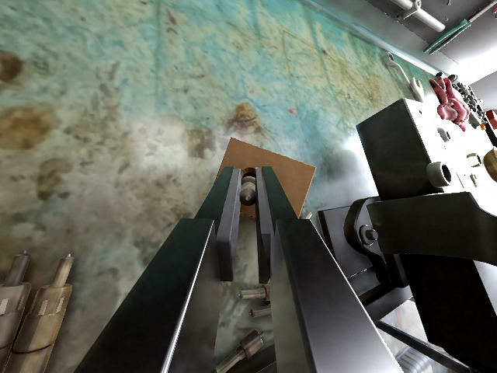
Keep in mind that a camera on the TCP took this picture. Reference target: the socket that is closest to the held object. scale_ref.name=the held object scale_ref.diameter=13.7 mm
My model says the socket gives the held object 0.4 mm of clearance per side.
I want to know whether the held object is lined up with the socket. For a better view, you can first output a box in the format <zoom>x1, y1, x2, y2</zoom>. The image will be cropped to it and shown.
<zoom>200, 150, 300, 250</zoom>
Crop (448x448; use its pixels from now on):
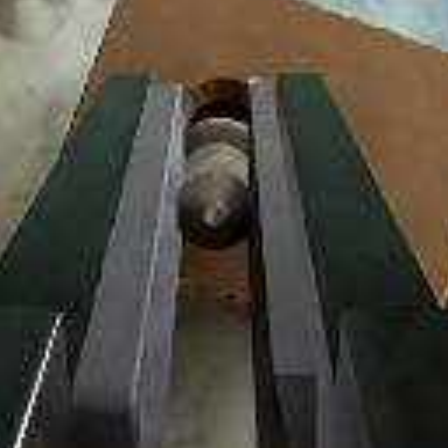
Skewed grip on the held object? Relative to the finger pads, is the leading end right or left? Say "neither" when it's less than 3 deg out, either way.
neither
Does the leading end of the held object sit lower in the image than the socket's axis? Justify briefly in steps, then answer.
Leading end at (219, 167), socket at (223, 127)
Gap along the axis ≈ 5.8 mm
Pushed straight in, it lands at (219, 168)
Its miss has a component of 41.2 px toward the bottom of the picture
Scale that way ≈ 6.79 px/mm
Offset = 41.2 / 6.79 = 6.1 mm
Answer: Yes
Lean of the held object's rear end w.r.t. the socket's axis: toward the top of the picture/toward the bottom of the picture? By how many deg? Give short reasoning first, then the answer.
Leading end at (219, 167)
30 mm back along its center line: (216, 193)
If it were straight, that would be at (216, 158)
The difference has a component of 34.7 px toward the bottom of the picture
At about 9.94 px/mm, that's 34.7 / 9.94 = 3.5 mm
Its rear end leans asin(3.5 / 30) = 7° that way, so its leading end points toward the top of the picture
Answer: Down, 7 deg
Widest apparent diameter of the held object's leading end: 100 px
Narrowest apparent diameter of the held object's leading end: 98 px
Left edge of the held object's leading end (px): (169, 167)
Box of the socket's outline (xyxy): [173, 78, 272, 177]
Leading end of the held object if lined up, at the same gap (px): (222, 124)
